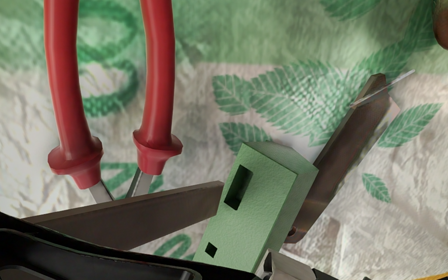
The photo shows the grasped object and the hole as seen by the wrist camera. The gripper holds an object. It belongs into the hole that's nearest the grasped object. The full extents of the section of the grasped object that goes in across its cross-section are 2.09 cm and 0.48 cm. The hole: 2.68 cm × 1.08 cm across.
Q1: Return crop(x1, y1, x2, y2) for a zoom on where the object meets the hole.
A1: crop(120, 80, 320, 280)
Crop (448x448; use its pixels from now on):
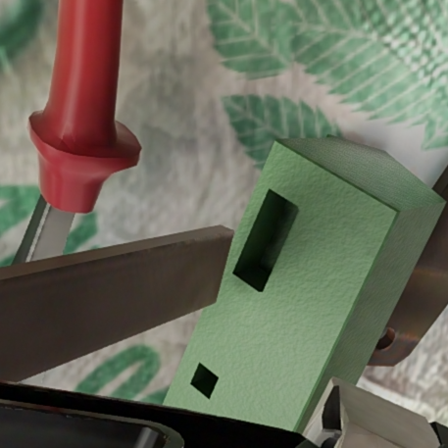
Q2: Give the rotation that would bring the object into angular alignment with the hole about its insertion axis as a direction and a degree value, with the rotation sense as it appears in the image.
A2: clockwise 9.6 deg
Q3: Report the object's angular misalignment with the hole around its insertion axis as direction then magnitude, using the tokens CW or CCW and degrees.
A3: CCW 9.6
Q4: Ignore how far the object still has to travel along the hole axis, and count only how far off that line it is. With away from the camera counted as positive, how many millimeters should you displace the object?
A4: -8.3 mm
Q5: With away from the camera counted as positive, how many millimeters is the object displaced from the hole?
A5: 8.3 mm
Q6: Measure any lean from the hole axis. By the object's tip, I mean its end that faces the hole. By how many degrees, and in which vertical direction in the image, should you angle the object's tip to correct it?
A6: 1.9° down
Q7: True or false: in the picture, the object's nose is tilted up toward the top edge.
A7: True
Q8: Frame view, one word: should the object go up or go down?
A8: up
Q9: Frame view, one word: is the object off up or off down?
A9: down
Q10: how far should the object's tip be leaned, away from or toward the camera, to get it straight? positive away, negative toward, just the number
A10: -6.2°
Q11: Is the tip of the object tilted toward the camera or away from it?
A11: away
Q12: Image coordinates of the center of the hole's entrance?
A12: (265, 241)
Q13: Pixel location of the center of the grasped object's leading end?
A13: (218, 264)
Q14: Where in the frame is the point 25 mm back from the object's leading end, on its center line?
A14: (169, 279)
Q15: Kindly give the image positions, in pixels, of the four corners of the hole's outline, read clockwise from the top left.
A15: (268, 188), (300, 207), (261, 294), (232, 273)
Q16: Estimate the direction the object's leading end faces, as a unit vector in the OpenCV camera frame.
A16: [0.46, -0.01, 0.89]
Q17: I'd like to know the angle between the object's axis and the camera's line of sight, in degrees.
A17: 29.4
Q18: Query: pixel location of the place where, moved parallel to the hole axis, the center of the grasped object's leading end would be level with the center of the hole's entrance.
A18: (242, 258)
